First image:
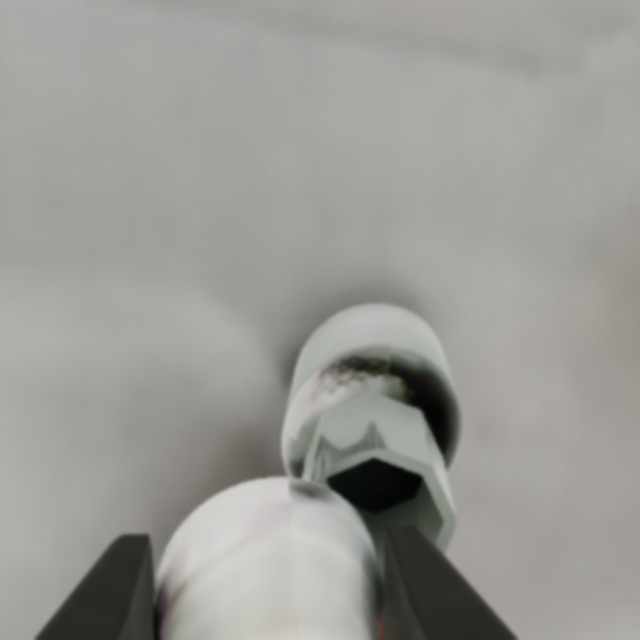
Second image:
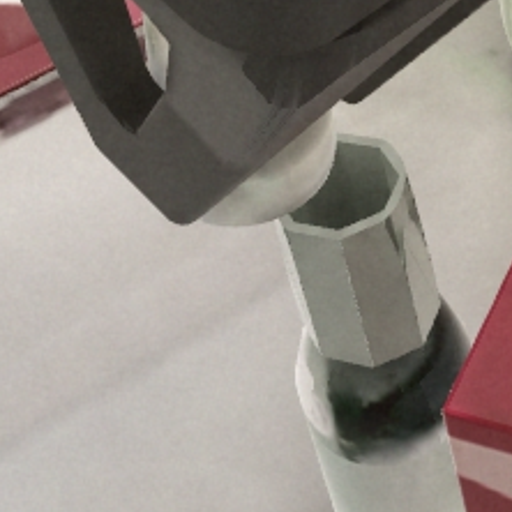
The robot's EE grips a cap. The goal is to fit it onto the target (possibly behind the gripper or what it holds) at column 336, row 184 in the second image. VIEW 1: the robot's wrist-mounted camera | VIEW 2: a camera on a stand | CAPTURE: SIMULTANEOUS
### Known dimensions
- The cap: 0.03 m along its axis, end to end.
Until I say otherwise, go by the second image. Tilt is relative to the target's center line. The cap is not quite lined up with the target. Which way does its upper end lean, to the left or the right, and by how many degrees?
To the right, 7°
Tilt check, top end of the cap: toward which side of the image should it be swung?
Left
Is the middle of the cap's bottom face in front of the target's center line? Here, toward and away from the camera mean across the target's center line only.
yes
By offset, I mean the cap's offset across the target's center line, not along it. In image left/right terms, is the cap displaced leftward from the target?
Yes
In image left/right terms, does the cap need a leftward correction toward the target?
No
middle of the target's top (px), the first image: [375, 522]
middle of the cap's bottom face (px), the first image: [265, 574]
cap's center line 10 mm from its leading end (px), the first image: [268, 627]
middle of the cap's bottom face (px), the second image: [244, 156]
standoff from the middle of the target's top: 14.1 mm
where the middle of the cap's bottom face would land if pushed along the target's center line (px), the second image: [270, 242]
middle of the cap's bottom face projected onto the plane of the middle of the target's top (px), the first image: [275, 524]
